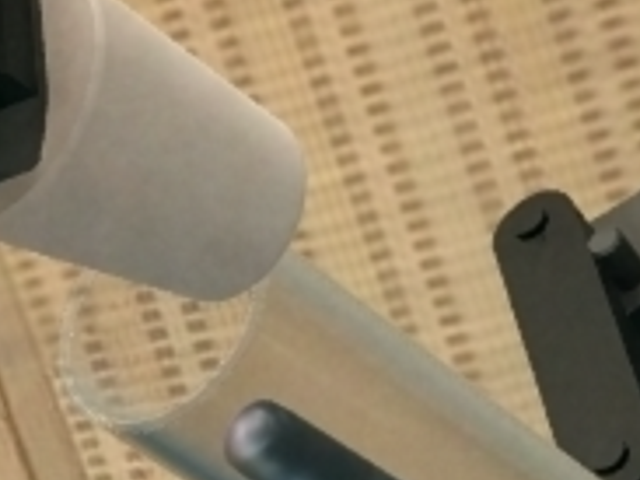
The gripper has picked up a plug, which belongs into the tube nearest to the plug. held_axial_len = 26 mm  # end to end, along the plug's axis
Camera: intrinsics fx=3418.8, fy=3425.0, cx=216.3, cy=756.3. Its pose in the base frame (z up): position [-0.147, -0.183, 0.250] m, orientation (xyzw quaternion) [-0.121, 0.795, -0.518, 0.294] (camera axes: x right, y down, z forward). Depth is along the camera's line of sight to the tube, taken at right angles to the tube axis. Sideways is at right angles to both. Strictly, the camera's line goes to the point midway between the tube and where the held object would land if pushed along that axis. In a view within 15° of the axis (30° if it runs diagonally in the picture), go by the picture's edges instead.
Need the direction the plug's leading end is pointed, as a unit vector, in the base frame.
[-0.12, -0.76, -0.64]
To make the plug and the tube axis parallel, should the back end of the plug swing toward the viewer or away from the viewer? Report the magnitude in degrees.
toward, 2°
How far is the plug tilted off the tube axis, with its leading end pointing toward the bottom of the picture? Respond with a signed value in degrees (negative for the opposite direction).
-8
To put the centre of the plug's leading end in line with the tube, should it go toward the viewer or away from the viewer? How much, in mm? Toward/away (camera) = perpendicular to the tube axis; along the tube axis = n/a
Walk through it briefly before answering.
Leading end at (239, 212), tube at (157, 309)
Gap along the axis ≈ 5.4 mm
Pushed straight in, it lands at (279, 243)
Its miss has a component of 60.0 px toward the viewer
Scale that way ≈ 8.55 px/mm
Offset = 60.0 / 8.55 = 7.0 mm
Answer: away, 7.0 mm
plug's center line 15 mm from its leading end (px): (102, 143)
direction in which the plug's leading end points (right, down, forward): [0.69, 0.23, 0.69]
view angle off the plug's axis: 50°
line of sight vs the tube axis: 48°
